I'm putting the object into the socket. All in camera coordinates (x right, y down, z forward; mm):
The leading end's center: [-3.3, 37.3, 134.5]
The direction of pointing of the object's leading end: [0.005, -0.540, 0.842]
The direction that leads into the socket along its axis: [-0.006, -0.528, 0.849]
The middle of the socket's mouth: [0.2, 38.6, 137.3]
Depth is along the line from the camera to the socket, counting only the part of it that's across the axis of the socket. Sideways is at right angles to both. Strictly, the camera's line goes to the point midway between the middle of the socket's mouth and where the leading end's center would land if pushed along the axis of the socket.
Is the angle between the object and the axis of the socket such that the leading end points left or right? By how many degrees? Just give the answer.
right, 1°
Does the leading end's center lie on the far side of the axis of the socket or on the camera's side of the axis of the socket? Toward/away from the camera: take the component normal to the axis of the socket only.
camera's side
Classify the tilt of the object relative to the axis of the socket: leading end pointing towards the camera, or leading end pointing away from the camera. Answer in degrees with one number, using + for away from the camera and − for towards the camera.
-1
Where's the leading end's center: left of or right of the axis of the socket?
left
